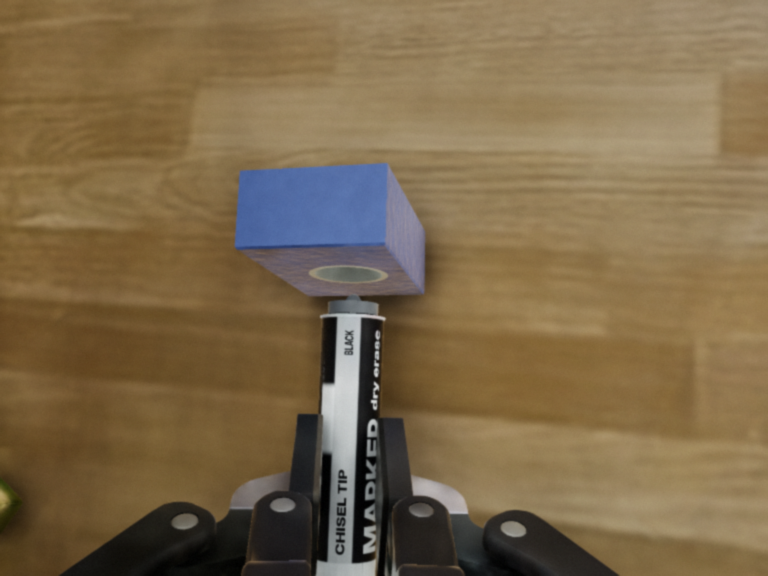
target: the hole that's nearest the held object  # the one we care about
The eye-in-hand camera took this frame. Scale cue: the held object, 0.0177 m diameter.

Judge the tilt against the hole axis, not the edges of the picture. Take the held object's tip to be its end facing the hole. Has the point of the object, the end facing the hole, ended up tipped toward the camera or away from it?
Toward the camera
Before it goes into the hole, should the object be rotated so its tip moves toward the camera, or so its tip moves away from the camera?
It should be rotated so its tip moves away from the camera.
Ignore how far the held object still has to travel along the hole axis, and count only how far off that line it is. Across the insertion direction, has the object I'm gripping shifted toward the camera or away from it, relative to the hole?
It has shifted toward the camera.
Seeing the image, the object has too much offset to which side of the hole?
The right
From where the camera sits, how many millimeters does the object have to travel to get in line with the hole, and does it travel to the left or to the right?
1.6 mm, to the left
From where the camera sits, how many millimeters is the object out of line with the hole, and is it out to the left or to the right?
1.6 mm, to the right
